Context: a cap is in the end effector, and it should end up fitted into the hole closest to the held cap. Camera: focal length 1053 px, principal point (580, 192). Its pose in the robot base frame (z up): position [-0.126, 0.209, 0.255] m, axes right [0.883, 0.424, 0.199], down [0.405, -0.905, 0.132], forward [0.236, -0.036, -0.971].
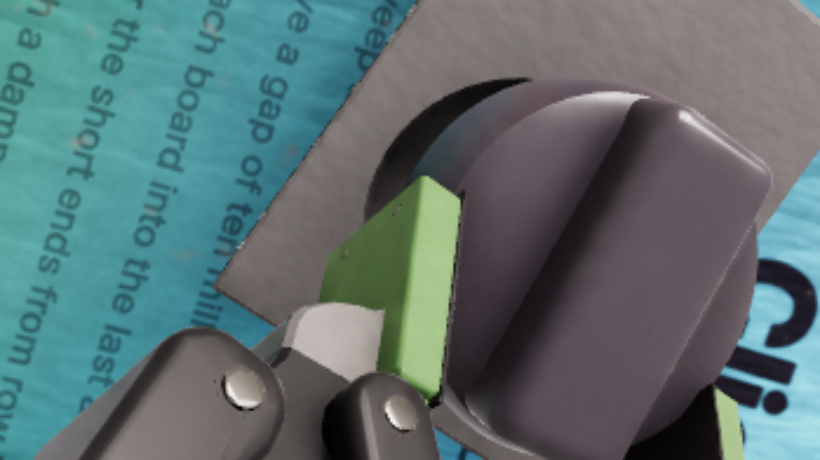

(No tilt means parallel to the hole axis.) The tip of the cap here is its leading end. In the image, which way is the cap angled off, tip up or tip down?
Tip up
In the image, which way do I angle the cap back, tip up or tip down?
Tip down
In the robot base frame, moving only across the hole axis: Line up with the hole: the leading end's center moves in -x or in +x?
-x
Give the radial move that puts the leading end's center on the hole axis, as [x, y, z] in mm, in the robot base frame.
[-1.0, -2.5, 0.0]
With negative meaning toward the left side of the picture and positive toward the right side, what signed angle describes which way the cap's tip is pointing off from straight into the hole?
-15°
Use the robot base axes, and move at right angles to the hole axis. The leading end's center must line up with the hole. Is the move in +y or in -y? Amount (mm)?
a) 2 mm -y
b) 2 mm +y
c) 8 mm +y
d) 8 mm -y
a
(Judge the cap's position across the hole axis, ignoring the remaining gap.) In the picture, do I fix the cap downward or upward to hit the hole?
Fix it downward in the picture.
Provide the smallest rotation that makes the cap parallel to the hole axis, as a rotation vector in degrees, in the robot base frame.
[5, -14, 0]
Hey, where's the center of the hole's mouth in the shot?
(518, 231)
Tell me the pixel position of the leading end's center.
(560, 257)
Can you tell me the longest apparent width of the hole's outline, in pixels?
305 px
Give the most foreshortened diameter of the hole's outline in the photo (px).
295 px
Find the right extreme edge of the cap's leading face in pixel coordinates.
(711, 240)
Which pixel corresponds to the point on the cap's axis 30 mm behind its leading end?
(647, 299)
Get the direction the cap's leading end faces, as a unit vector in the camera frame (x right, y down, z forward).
[-0.45, -0.15, 0.88]
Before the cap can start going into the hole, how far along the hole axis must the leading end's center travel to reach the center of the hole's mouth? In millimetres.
Unclear from nearly end-on: roughly 27 to 49 mm. A look from the side would help.
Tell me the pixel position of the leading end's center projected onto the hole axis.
(549, 267)
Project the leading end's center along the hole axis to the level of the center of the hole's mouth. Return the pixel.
(527, 222)
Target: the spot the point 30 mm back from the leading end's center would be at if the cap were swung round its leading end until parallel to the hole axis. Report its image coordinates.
(597, 296)
